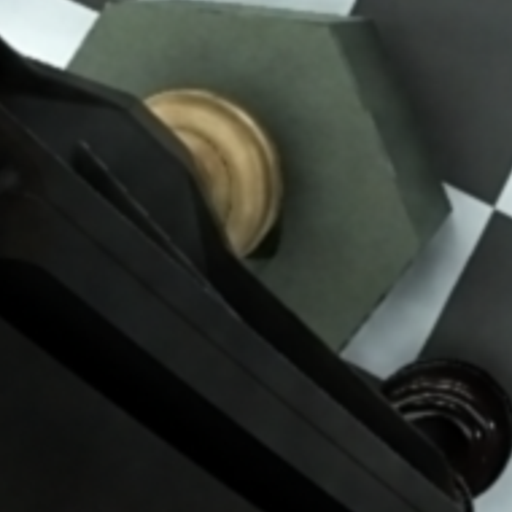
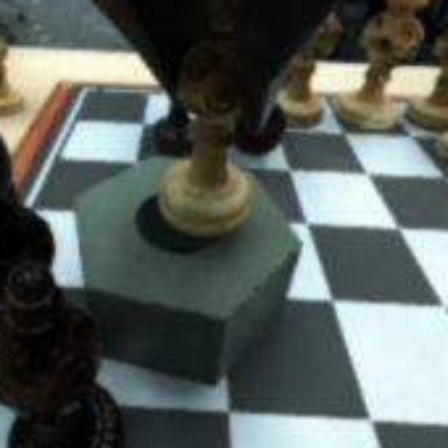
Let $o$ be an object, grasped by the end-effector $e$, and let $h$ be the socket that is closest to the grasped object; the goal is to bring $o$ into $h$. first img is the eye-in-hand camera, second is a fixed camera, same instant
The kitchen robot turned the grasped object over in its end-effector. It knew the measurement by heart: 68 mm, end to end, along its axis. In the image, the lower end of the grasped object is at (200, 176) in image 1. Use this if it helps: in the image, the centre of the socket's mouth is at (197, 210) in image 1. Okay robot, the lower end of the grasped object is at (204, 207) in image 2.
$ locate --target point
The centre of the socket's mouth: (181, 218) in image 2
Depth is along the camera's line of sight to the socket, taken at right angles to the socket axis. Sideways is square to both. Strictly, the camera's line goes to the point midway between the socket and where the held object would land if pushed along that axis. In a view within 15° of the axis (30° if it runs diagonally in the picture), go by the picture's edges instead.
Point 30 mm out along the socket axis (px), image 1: (123, 248)
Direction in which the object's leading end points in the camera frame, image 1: [0.30, -0.12, 0.95]
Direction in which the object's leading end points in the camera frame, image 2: [-0.04, 0.81, 0.58]
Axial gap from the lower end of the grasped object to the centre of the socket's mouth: 5 mm
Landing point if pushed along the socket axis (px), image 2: (203, 218)
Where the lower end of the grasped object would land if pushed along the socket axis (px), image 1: (210, 172)

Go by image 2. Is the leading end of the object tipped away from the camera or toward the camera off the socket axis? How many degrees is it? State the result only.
Away, 0.1°

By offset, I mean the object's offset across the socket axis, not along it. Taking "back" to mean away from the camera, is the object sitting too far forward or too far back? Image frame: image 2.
too far back

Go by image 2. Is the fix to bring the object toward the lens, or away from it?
Toward the lens, 1 mm.

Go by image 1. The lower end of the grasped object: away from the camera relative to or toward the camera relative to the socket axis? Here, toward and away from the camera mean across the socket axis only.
Toward
